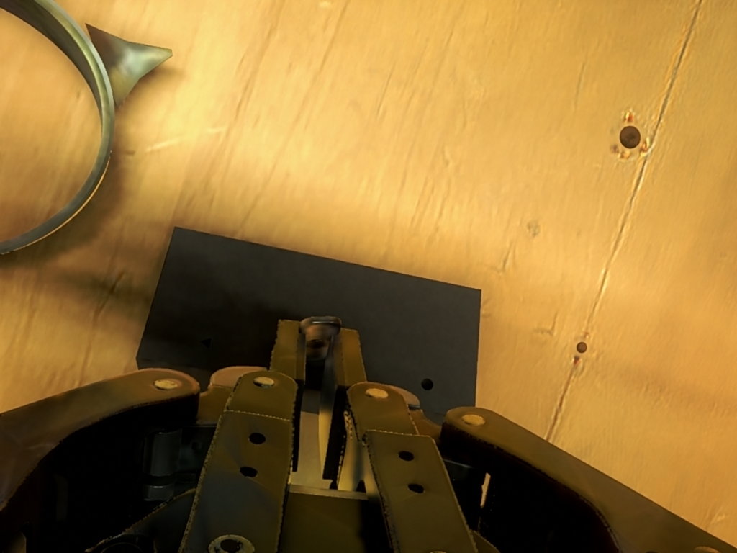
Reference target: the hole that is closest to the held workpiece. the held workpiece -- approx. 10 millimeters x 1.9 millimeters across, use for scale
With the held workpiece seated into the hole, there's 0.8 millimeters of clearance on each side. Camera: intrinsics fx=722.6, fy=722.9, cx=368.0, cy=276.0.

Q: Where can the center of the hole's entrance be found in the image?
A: [319, 363]
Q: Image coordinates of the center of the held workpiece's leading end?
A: [310, 358]
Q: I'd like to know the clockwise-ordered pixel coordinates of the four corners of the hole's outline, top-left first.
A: [298, 353], [341, 361], [339, 373], [296, 365]
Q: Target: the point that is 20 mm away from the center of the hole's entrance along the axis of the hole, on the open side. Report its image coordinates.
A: [330, 335]
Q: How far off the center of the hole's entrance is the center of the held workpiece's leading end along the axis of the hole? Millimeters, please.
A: 2.1 mm
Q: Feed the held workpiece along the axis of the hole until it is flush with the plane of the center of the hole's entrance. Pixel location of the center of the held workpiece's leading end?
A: [309, 360]
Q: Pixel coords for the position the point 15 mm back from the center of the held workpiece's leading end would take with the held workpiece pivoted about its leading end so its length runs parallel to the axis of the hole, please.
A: [317, 336]
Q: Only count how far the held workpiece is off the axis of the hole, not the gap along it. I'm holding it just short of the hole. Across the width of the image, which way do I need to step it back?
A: To the right.
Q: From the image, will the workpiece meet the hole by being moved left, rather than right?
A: No
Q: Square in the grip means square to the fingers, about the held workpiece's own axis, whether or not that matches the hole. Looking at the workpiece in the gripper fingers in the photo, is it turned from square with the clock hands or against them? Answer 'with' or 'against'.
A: against
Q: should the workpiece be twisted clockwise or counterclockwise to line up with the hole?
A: clockwise
